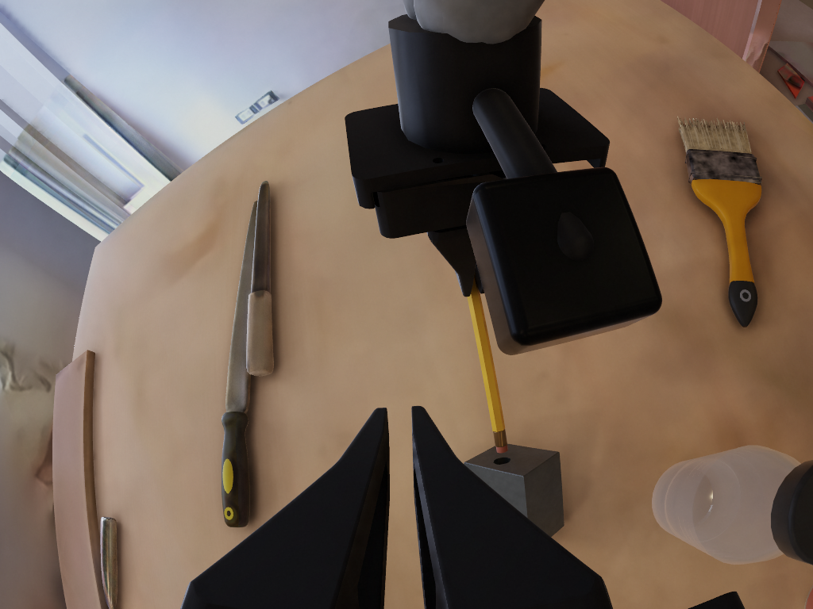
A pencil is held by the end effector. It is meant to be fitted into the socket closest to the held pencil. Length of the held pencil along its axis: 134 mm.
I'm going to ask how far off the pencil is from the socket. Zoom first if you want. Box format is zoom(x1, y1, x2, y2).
zoom(450, 400, 550, 500)
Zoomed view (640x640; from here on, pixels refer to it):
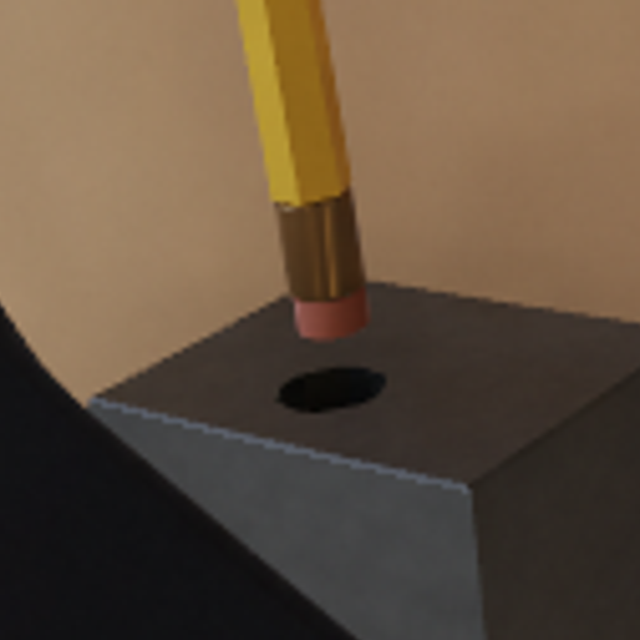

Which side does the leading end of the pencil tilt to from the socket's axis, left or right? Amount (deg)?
right, 2 degrees

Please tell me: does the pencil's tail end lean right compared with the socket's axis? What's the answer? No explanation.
no
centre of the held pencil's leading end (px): (335, 327)
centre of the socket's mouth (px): (331, 389)
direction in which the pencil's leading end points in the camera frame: [0.20, 0.98, -0.01]
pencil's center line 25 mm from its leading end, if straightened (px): (302, 80)
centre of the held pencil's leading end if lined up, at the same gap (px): (322, 322)
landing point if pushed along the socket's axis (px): (343, 394)
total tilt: 2 degrees
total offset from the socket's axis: 2.0 mm
